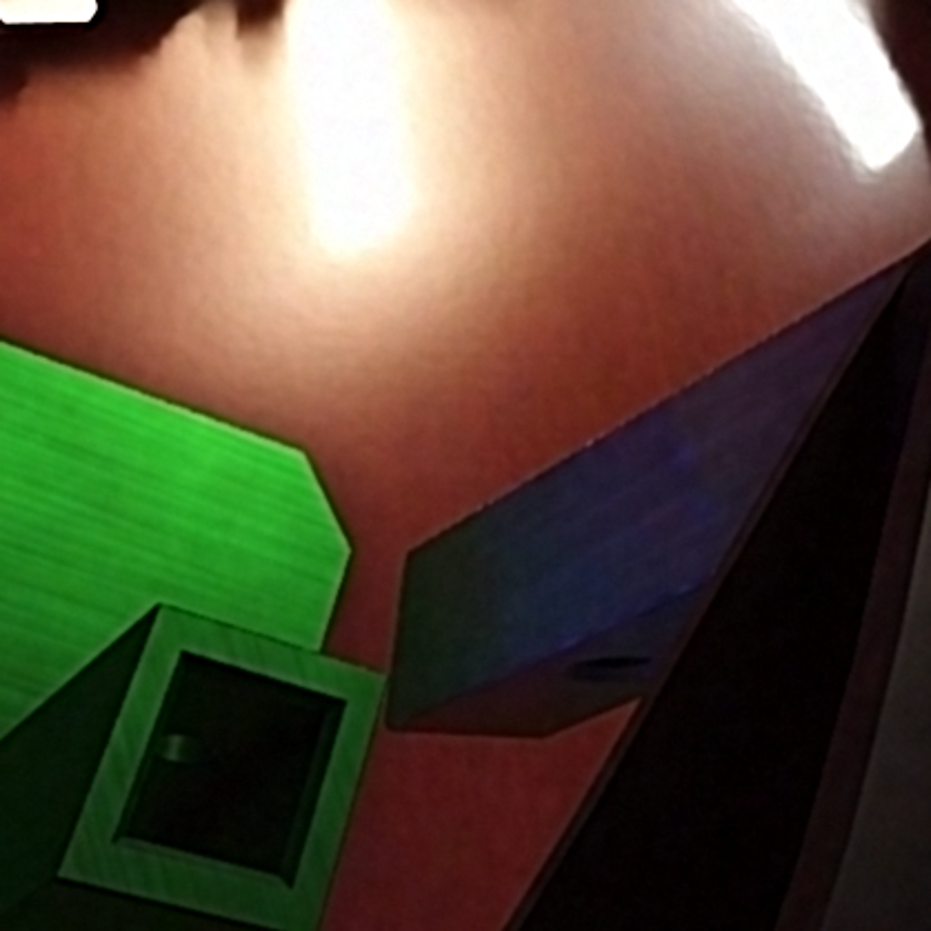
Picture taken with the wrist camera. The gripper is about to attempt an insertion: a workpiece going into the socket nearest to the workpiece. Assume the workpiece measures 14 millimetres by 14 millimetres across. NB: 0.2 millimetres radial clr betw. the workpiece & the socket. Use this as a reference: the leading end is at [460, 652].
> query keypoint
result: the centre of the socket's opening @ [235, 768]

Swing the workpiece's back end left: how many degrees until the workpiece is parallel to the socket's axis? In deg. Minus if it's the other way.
0
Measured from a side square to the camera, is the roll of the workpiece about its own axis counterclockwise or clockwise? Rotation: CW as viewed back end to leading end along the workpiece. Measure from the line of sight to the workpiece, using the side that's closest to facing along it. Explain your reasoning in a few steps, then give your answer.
Across its leading end, its midline runs from [452, 736] to [469, 571]
Square to the camera, that would run from [487, 727] to [434, 577]
So it's rolled about 28° clockwise
Final answer: clockwise
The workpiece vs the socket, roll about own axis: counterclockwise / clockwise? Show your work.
Across its leading end, its midline runs from [452, 736] to [469, 571]
Matched to the socket, that would run from [436, 733] to [483, 575]
So it's rolled about 12° counterclockwise
Final answer: counterclockwise
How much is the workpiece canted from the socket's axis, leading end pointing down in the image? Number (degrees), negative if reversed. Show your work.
Leading end at [460, 652]
30 mm back along its center line: [641, 560]
If it were straight, that would be at [652, 517]
The difference has a component of 43.6 px down in the image
At about 12.7 px/mm, that's 43.6 / 12.7 = 3.4 mm
Its back end leans asin(3.4 / 30) = 7° that way, so its leading end points up in the image
Final answer: -7
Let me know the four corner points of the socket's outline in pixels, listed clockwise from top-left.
[185, 657], [339, 705], [287, 881], [119, 838]
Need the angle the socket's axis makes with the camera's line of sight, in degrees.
26 deg
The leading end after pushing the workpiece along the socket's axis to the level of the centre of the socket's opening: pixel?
[287, 773]
